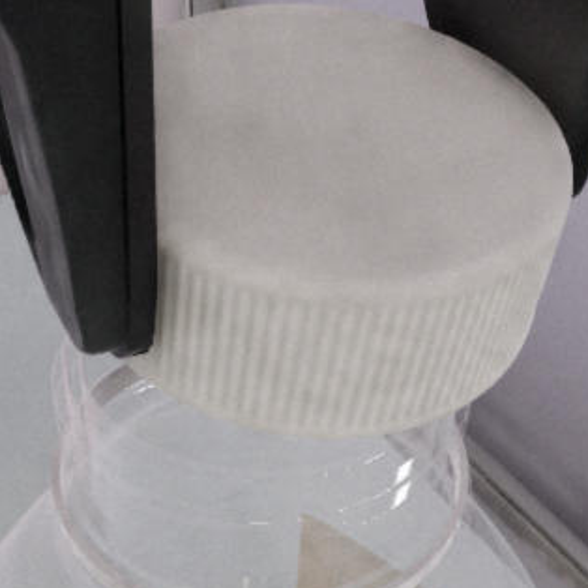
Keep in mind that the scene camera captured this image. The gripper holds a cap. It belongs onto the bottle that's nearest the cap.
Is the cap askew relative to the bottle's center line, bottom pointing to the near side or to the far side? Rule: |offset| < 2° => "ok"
Far side
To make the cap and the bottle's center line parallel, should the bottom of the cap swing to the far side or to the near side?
Near side
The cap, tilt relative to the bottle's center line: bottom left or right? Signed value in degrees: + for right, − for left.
-5
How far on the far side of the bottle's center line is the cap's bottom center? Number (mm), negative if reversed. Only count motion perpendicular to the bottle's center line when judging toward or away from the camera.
4.6
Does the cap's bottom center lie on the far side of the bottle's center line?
Yes
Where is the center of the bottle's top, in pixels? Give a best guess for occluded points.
[263, 336]
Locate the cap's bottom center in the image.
[309, 256]
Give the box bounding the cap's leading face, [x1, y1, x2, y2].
[76, 125, 532, 440]
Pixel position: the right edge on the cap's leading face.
[529, 272]
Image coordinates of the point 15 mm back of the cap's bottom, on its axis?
[329, 122]
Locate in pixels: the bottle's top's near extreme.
[252, 482]
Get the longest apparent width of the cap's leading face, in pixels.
458 px
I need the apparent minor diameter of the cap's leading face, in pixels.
311 px
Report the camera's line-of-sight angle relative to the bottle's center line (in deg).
53°
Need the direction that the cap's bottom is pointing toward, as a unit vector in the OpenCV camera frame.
[-0.02, 0.82, 0.57]
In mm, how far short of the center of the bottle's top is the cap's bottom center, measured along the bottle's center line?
6.0 mm
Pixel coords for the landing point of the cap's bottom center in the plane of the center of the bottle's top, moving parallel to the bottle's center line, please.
[306, 308]
